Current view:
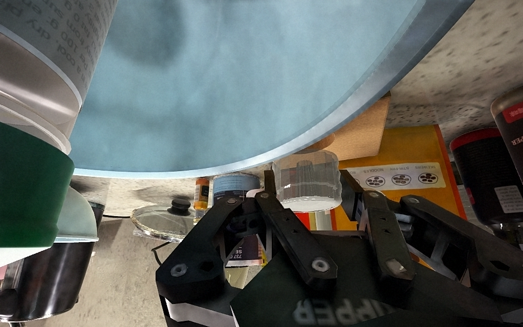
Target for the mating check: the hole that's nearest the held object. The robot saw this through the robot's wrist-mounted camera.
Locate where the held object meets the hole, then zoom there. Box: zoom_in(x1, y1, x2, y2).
zoom_in(240, 80, 380, 220)
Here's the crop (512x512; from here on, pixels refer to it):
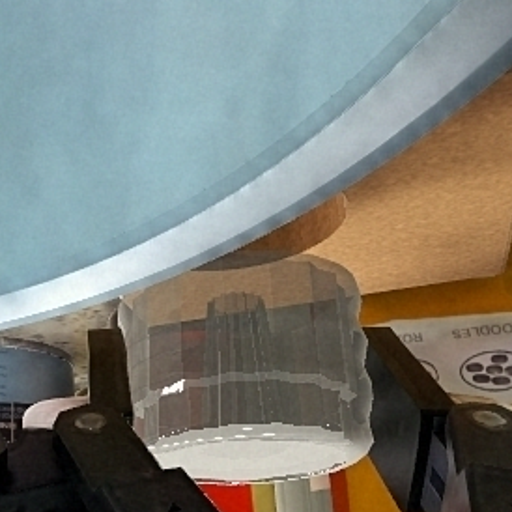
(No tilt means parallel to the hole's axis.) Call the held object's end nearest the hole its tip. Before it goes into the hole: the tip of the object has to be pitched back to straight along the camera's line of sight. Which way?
Toward the lens
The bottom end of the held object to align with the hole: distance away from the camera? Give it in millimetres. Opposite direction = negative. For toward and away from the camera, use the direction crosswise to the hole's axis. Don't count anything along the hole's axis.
2.7
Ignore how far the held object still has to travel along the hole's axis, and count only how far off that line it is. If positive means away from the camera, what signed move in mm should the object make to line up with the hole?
+2.7 mm
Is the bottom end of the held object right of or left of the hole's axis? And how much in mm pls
0.0 mm
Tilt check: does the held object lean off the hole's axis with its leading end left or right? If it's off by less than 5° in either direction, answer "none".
none
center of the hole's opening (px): [228, 225]
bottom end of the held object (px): [235, 301]
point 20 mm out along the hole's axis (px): [236, 307]
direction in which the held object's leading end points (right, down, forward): [0.00, -0.92, 0.40]
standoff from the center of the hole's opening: 19.5 mm
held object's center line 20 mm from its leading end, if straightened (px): [244, 392]
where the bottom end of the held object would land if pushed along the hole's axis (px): [227, 220]
